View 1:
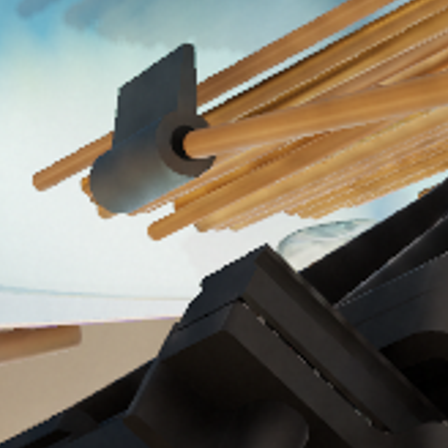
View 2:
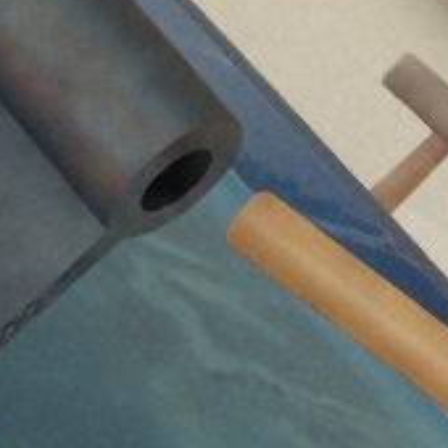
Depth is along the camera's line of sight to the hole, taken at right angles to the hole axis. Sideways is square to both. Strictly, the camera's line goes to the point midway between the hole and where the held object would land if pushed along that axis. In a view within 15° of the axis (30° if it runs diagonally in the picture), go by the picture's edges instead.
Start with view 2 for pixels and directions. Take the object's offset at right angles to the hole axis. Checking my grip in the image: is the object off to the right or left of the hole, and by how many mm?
Right, 3 mm
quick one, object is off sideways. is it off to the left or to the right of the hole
to the right
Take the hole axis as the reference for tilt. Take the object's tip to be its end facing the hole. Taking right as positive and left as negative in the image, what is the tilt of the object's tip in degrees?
-12.3°
